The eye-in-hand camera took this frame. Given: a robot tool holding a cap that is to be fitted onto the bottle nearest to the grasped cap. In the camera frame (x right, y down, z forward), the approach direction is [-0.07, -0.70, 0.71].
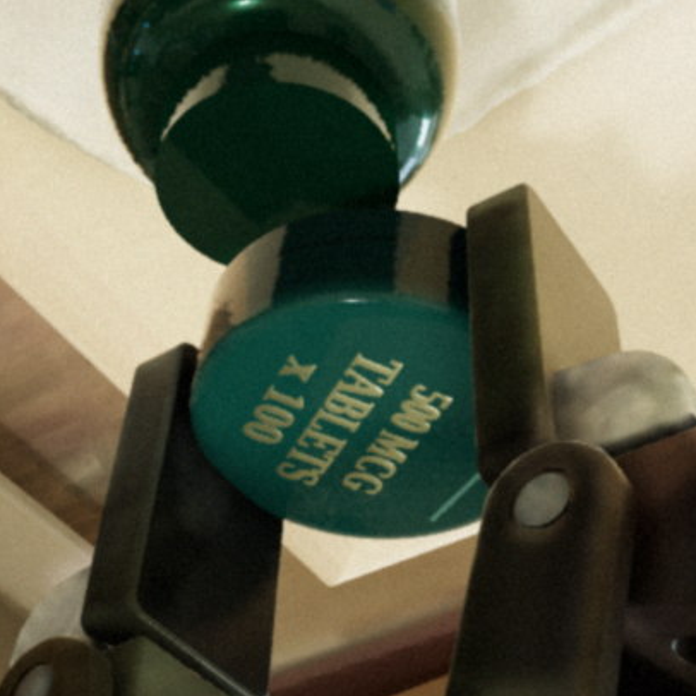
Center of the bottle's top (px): (278, 185)
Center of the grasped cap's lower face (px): (381, 341)
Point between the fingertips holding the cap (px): (369, 323)
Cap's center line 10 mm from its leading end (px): (376, 406)
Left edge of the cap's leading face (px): (206, 331)
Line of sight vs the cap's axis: 45 degrees
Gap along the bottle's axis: 24.2 mm
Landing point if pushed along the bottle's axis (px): (373, 207)
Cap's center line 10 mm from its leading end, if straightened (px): (385, 406)
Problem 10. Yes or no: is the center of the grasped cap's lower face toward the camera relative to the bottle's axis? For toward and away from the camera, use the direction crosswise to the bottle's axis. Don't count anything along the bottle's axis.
No
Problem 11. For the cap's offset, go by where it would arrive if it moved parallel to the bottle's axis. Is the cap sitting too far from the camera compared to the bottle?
Yes
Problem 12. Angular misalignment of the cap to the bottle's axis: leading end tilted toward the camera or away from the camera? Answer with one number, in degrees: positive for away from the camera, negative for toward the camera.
0
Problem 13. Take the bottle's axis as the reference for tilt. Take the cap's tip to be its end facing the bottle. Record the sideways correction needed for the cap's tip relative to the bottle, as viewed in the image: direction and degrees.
Left, 5°
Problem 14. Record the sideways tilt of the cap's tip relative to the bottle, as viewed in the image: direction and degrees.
Right, 5°
